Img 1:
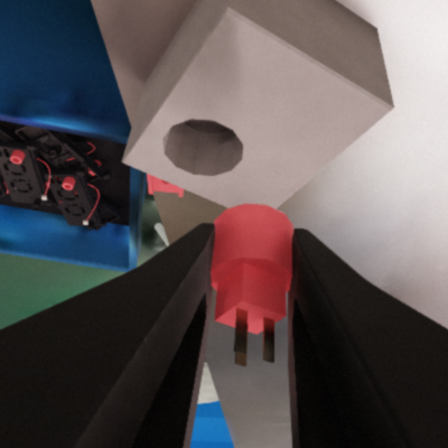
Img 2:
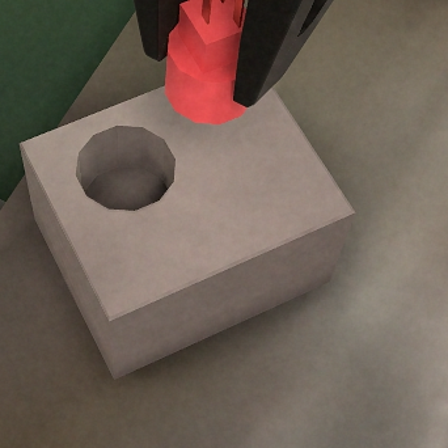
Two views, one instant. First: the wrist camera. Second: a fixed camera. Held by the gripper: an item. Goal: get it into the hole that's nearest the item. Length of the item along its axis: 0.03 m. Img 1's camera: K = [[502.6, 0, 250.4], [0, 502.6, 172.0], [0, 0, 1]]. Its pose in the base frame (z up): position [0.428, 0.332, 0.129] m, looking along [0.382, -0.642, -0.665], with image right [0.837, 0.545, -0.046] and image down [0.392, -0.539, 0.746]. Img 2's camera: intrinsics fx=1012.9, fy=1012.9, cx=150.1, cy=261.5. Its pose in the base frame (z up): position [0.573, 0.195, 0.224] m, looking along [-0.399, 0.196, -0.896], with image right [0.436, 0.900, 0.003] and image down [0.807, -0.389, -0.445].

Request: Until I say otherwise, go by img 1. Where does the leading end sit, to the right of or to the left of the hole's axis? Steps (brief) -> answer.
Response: Leading end at (253, 226), hole at (203, 149)
Gap along the axis ≈ 30.0 mm
Pushed straight in, it lands at (258, 130)
Its miss has a component of 53.0 px to the right
Scale that way ≈ 3.81 px/mm
Offset = 53.0 / 3.81 = 13.9 mm
So: right
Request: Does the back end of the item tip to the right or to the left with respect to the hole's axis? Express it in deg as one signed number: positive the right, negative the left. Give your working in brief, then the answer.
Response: Leading end at (253, 226)
20 mm back along its center line: (250, 311)
If it were straight, that would be at (248, 311)
The difference has a component of 1.2 px to the right
At about 5.23 px/mm, that's 1.2 / 5.23 = 0.2 mm
Its back end leans asin(0.2 / 20) = 1° that way, so its leading end points to the left
So: 1
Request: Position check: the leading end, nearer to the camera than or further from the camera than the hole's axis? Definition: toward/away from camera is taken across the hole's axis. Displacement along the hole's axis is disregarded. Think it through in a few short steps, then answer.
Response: Img 1: leading end at (253, 226), hole at (203, 149)
Img 2: leading end at (209, 89), hole at (125, 167)
Let g be the gap along the axis, d the offset away from img 1's camera, and s the offset to the right in img 1
s ≈ 13.9 mm
In img 1 it looks 14.8 mm out along the axis: 0.72 g + 0.69 d - 0.05 s = 14.8
In img 2 it looks 14.2 mm out along the axis: 0.53 g - 0.66 d - 0.54 s = 14.2
Solving: g = 30.0 mm, d = -8.8 mm
So: nearer
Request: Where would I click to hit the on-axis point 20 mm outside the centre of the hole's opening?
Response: (194, 208)
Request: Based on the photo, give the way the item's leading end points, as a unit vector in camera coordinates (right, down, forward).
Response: [0.03, -0.74, 0.67]
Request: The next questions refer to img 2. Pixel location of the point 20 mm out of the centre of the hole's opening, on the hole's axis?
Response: (123, 114)
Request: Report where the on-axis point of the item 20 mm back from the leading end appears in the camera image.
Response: (217, 20)
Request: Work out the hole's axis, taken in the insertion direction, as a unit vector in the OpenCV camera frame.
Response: [0.00, 0.44, 0.90]
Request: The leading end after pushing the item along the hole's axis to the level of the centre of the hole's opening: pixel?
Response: (201, 171)
